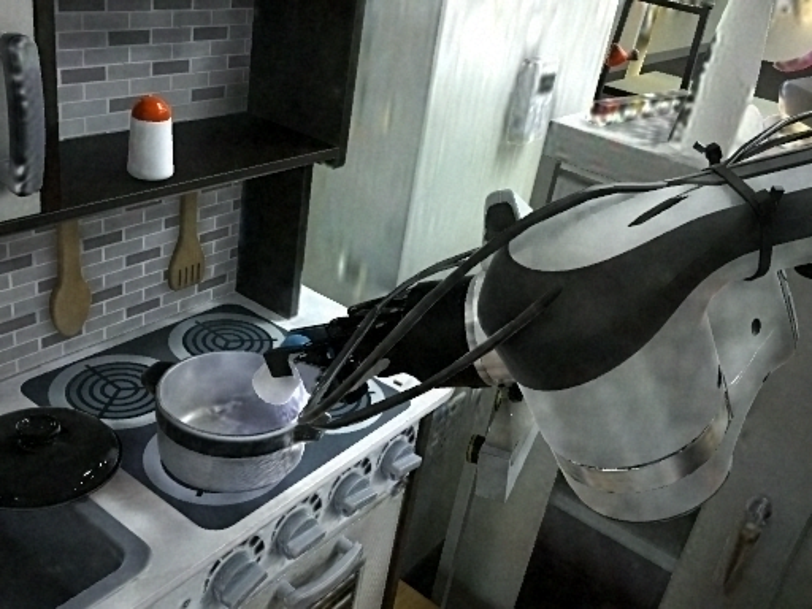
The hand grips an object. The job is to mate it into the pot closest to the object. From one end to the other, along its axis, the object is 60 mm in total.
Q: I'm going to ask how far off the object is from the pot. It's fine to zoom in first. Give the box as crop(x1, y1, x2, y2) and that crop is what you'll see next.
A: crop(90, 200, 460, 570)
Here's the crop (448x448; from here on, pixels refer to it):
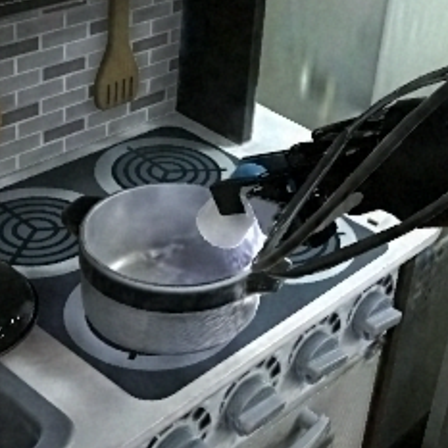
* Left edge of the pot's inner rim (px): x=85, y=225
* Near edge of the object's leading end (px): x=215, y=247
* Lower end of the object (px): x=219, y=228
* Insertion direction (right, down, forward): [-0.15, 0.88, 0.46]

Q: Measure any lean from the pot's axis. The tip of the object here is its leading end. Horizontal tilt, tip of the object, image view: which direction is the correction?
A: Right

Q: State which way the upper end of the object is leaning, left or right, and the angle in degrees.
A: Right, 21.3 degrees
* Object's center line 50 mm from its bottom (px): x=253, y=182
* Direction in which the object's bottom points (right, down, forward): [-0.52, 0.63, 0.57]
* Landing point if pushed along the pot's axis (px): x=218, y=239
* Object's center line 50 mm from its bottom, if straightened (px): x=225, y=163
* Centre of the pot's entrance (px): x=176, y=230

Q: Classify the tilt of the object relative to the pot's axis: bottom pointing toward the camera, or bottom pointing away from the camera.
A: Away

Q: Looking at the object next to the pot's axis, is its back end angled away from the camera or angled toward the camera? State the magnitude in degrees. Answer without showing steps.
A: Toward, 16.2°

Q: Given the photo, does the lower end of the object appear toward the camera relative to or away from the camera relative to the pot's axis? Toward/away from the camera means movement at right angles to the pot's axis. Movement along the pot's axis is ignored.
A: Toward
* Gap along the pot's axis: 8 mm
